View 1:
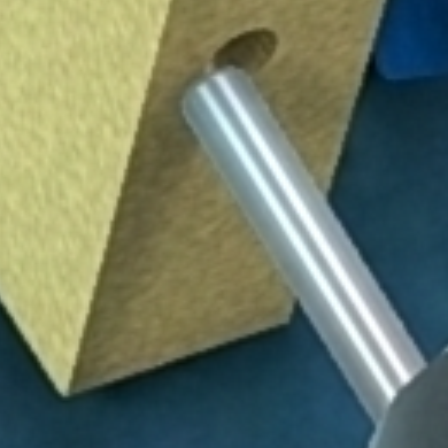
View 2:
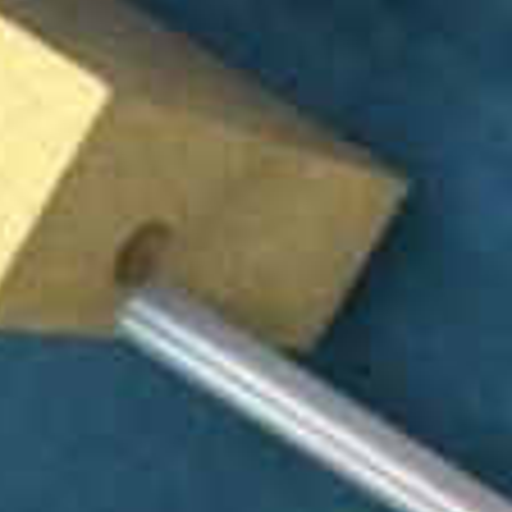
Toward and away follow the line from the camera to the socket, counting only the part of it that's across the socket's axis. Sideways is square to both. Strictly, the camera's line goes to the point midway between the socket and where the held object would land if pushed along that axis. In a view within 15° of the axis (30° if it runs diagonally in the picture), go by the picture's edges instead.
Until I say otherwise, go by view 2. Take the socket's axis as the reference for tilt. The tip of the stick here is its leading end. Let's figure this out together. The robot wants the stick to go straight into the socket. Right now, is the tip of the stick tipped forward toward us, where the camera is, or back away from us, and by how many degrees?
Forward toward us, 3 degrees.

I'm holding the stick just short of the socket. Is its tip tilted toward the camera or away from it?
Toward the camera.

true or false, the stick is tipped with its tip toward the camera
true

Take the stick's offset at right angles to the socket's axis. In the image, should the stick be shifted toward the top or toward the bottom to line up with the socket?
Toward the top

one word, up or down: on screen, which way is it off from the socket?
down
